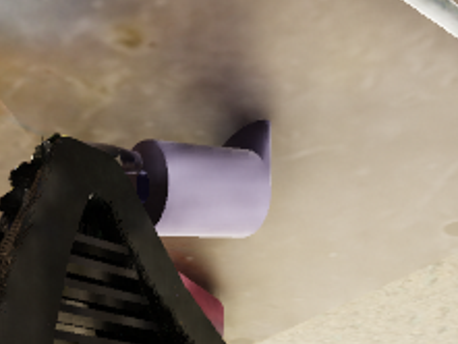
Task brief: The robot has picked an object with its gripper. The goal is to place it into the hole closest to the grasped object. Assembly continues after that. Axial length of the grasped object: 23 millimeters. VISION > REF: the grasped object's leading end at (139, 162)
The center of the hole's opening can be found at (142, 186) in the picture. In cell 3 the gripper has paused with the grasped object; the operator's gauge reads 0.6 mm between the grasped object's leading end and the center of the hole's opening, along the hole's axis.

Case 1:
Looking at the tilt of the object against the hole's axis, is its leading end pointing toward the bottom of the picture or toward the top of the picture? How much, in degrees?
0°
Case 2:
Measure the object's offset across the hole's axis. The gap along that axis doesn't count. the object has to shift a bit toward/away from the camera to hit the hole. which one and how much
toward, 1 mm
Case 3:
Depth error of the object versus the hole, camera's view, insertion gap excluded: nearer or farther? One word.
farther
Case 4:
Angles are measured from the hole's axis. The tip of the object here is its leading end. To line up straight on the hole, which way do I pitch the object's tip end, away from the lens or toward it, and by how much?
Toward the lens, 8°
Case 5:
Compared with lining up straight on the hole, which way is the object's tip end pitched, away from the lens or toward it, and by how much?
Away from the lens, 8°
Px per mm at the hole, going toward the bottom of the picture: 4.4
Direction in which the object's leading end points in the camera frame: [0.71, 0.16, 0.69]
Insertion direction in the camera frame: [0.80, 0.15, 0.58]
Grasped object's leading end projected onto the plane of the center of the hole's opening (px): (141, 162)
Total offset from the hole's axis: 6 mm
